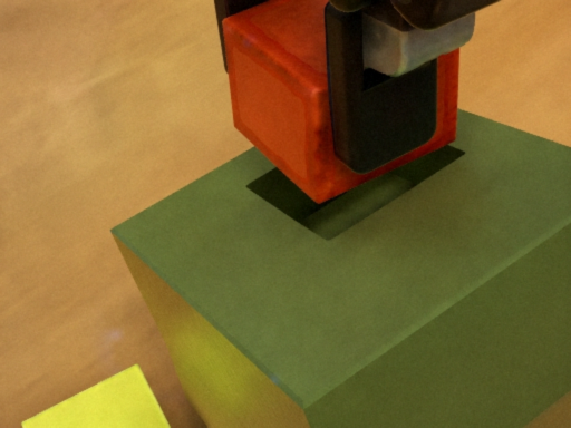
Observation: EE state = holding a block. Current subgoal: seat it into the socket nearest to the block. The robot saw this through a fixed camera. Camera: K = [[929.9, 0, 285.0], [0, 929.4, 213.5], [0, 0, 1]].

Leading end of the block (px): (341, 134)
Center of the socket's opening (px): (349, 170)
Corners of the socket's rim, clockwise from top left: (241, 187), (367, 112), (468, 152), (328, 241)
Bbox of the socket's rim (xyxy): [241, 112, 468, 241]
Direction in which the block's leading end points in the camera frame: [0.07, 0.77, 0.63]
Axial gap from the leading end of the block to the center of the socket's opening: 10 mm
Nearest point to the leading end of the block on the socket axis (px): (338, 135)
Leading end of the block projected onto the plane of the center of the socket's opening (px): (352, 170)
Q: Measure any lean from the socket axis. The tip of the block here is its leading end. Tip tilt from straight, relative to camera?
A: 8° away from the camera.
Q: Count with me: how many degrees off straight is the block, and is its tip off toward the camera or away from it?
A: 8 degrees, away from the camera.
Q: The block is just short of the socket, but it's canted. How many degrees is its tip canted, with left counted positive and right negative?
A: +12°
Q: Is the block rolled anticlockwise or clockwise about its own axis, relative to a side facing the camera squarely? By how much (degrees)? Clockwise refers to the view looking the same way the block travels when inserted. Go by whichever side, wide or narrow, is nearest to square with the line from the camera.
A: Anticlockwise, 34 degrees
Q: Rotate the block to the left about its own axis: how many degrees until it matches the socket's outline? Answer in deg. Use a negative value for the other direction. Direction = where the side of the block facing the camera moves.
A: -1
